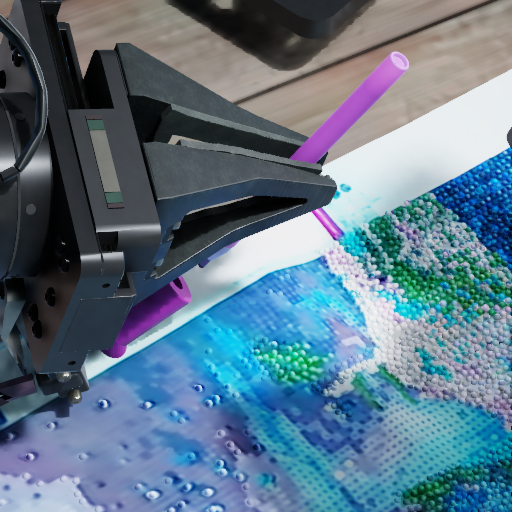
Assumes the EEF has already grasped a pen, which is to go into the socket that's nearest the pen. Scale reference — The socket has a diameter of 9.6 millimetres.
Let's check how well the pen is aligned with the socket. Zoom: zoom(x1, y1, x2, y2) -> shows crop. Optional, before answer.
zoom(140, 240, 240, 340)
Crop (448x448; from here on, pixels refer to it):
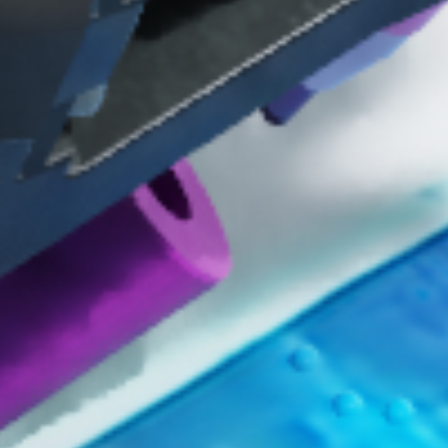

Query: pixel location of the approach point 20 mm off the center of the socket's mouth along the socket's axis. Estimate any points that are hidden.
[362, 28]

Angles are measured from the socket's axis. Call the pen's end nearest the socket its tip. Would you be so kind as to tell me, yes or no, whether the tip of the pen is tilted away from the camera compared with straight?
Yes

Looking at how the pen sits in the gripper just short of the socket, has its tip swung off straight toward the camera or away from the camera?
Its tip has swung 29° away from the camera.

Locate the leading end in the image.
[272, 114]

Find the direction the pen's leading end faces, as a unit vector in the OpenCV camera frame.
[-0.53, 0.53, 0.65]

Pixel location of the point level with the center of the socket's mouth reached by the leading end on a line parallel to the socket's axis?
[138, 204]

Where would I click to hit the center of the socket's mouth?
[154, 169]

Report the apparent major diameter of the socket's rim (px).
124 px

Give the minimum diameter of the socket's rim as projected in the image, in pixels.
32 px

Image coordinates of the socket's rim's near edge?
[140, 178]

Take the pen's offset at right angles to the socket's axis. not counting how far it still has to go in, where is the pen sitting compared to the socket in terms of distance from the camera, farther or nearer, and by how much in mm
nearer, 9.5 mm

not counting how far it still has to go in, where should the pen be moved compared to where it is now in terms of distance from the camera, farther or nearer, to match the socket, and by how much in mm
farther, 9.5 mm

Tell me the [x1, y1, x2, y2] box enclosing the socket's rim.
[116, 116, 191, 221]

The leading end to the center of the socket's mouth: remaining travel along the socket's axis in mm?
12.7 mm

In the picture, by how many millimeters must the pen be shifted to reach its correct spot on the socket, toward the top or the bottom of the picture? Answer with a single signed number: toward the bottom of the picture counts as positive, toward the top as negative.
-1.6 mm
